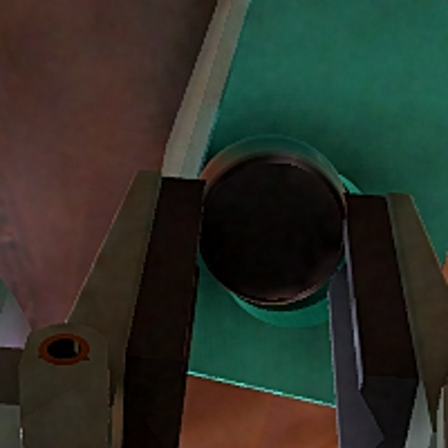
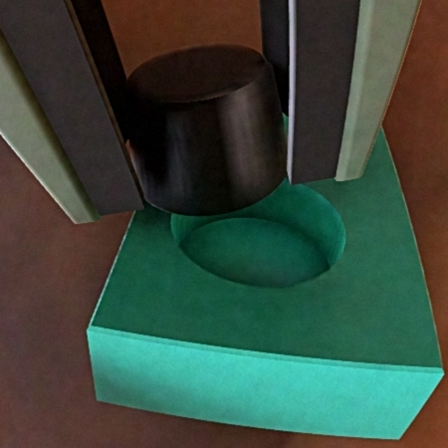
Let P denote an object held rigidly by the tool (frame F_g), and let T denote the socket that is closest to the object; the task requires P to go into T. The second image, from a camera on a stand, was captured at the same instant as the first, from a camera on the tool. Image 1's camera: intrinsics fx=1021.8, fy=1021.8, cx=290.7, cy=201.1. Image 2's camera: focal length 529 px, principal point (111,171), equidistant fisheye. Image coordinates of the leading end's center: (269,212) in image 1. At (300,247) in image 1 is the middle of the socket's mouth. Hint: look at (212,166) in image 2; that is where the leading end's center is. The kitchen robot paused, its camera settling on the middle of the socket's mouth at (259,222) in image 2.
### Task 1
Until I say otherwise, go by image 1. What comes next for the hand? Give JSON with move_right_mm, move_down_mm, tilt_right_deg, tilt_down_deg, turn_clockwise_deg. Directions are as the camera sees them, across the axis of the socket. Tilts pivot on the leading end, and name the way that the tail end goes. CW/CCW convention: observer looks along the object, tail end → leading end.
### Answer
{"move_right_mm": 7.5, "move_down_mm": 8.4, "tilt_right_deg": 11, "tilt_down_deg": 1, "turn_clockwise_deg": 0}
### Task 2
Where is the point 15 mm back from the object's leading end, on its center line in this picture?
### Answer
(272,226)
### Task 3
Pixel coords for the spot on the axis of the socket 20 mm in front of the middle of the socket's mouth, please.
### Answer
(327,270)
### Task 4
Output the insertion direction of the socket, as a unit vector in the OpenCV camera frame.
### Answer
[-0.23, -0.16, 0.96]
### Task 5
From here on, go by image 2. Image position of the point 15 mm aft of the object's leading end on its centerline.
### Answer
(199,93)
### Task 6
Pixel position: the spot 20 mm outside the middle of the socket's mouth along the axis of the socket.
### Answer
(272,124)
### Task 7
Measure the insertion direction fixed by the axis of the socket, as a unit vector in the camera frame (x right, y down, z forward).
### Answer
[0.05, 0.83, 0.55]
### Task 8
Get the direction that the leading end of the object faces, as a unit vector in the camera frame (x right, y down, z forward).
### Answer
[0.24, 0.81, 0.53]
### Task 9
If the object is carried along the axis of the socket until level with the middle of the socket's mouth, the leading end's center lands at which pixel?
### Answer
(210,198)
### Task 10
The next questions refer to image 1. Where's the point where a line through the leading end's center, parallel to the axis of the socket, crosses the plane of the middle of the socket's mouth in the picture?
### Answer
(261,206)
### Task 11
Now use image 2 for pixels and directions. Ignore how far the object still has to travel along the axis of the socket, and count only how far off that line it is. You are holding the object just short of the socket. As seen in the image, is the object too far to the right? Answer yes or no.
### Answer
No
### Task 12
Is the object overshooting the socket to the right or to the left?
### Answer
left
